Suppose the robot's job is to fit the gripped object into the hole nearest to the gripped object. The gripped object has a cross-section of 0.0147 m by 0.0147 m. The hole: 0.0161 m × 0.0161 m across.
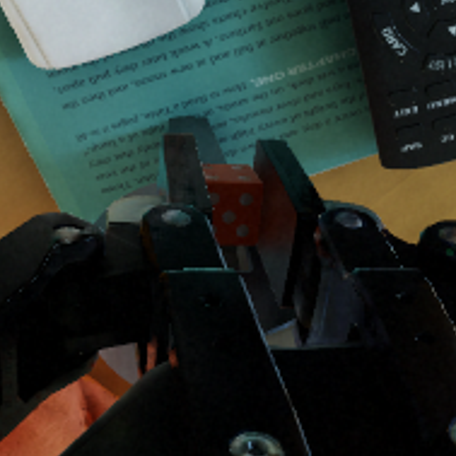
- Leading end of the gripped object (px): (219, 233)
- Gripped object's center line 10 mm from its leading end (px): (223, 192)
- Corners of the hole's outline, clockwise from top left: (172, 226), (239, 224), (249, 269), (177, 272)
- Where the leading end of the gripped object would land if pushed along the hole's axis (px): (219, 242)
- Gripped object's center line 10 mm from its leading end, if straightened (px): (222, 199)
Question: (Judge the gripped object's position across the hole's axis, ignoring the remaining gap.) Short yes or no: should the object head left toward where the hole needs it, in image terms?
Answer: Yes
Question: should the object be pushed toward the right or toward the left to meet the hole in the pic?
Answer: toward the left
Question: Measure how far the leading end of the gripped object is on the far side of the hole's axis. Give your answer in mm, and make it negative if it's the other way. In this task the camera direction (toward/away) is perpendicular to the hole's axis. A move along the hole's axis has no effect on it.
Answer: 1.8
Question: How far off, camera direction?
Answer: 1.8 mm too far from the camera.
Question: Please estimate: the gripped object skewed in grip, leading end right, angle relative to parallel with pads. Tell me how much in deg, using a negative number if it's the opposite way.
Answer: 0
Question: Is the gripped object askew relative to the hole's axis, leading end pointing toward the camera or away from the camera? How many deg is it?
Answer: Toward, 18 deg
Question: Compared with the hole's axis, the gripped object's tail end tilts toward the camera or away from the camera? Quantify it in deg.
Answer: Away, 18 deg
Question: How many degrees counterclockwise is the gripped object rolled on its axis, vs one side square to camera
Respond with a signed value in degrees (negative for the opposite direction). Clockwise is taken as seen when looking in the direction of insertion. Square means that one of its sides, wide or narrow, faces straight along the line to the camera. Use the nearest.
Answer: 11
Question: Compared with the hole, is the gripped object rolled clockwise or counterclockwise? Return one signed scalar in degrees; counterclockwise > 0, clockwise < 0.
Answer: 1
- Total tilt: 18 deg
